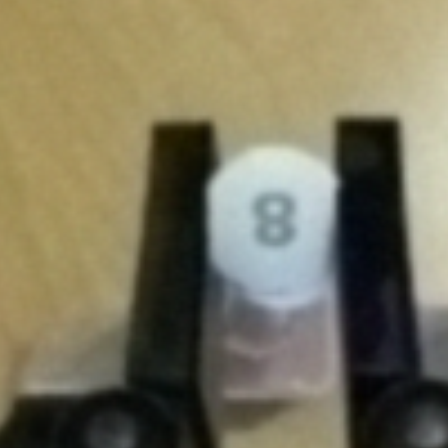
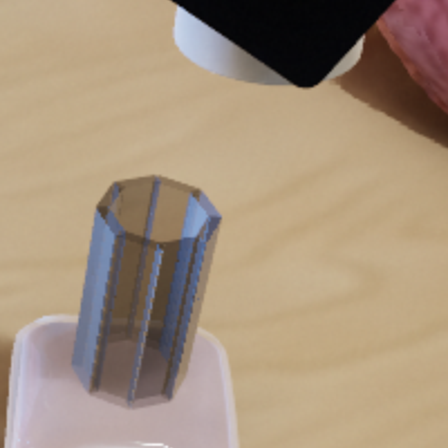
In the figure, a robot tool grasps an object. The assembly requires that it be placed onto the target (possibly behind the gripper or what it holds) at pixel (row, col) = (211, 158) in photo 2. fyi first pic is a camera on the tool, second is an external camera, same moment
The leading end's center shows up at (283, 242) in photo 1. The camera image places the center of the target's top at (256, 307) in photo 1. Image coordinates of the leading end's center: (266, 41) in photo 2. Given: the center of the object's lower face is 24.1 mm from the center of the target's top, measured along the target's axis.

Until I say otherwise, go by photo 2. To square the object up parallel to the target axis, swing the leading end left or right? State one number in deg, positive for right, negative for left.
-3

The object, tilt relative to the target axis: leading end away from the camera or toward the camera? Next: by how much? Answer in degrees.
Toward, 3°

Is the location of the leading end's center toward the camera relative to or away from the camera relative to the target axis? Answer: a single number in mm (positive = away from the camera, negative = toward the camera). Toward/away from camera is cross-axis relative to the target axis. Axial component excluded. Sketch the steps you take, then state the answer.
Leading end at (266, 41), target at (158, 211)
Gap along the axis ≈ 24.1 mm
Pushed straight on, it lands at (223, 237)
Its miss has a component of 13.8 px toward the camera
Scale that way ≈ 5.58 px/mm
Offset = 13.8 / 5.58 = 2.5 mm
So: -2.5
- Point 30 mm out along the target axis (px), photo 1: (258, 289)
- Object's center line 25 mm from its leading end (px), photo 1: (275, 222)
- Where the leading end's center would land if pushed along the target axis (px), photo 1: (279, 263)

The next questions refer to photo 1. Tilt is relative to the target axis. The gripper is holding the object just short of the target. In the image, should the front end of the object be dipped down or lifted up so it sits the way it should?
down

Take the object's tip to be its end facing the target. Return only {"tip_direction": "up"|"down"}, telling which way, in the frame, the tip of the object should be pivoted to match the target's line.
{"tip_direction": "down"}
